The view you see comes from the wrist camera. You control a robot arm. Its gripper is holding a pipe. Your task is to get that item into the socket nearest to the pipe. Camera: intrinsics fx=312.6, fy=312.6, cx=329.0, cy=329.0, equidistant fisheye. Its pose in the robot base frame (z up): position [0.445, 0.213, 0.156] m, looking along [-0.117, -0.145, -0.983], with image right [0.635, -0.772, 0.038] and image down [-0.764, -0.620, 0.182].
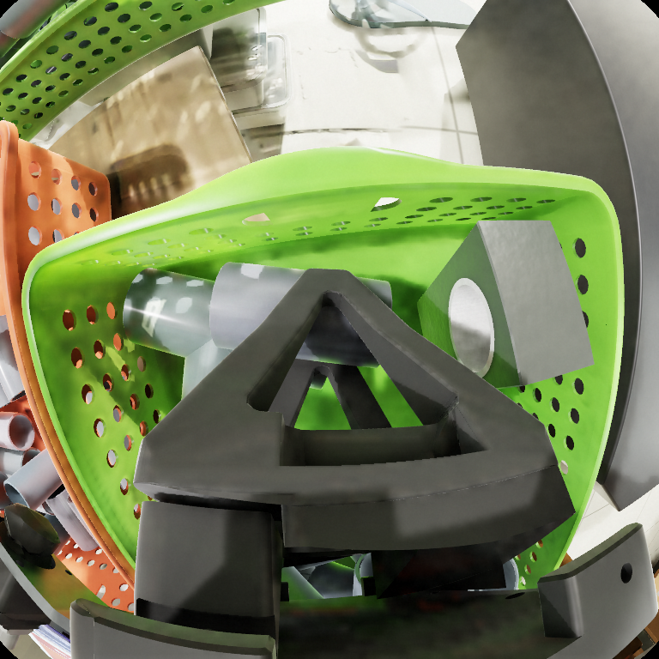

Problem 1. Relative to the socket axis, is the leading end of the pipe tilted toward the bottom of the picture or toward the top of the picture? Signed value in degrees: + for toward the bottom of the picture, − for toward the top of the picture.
15
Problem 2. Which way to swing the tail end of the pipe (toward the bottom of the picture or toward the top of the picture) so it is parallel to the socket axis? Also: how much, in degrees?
15 degrees down
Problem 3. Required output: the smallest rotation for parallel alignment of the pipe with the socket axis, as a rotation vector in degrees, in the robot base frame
[1, 1, 15]
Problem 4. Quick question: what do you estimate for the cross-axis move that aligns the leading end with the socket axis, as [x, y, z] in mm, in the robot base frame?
[-3.3, -3.6, 5.7]
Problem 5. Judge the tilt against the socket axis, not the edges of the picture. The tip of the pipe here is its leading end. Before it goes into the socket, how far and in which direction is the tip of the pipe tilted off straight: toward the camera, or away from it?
2° away from the camera
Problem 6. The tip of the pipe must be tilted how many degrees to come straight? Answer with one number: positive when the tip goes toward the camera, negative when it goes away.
+2°
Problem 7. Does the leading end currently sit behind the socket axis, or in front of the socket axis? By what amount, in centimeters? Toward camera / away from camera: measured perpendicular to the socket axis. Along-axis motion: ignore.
0.4 cm behind
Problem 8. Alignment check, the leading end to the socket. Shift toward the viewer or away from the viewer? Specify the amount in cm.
0.4 cm toward
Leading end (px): (381, 324)
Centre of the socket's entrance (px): (468, 328)
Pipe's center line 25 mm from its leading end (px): (310, 315)
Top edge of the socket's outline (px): (461, 285)
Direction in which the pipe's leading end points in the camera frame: [0.99, 0.13, 0.03]
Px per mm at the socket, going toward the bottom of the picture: 2.8
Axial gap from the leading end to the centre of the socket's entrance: 3.1 cm
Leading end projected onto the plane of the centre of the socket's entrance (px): (460, 313)
